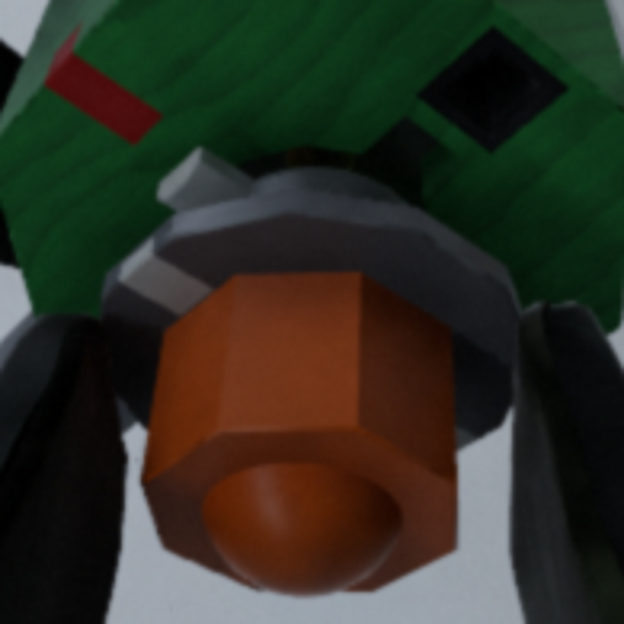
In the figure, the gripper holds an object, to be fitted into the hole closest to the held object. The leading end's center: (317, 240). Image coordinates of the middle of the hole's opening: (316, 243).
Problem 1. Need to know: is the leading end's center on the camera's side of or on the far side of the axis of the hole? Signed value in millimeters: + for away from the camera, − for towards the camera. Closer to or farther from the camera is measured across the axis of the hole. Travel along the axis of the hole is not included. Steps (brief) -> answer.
Leading end at (317, 240), hole at (316, 243)
Gap along the axis ≈ 3.5 mm
Pushed straight in, it lands at (318, 219)
Its miss has a component of 24.0 px towards the camera
Scale that way ≈ 7.29 px/mm
Offset = 24.0 / 7.29 = 3.3 mm
Answer: -3.3
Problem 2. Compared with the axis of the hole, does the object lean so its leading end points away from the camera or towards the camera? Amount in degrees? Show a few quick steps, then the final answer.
If it were straight, the object would be seen about 40° from end-on
It's seen about 47° from end-on
Its tail end leans 47 - 40 = 7° away from the camera, so its leading end points towards the camera
Answer: towards, 7 degrees
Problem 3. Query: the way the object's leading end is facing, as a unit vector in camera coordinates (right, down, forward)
[0.06, -0.70, 0.71]
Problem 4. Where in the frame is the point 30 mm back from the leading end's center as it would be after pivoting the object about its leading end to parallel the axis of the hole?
(307, 471)
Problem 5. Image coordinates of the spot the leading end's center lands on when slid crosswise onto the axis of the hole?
(315, 264)
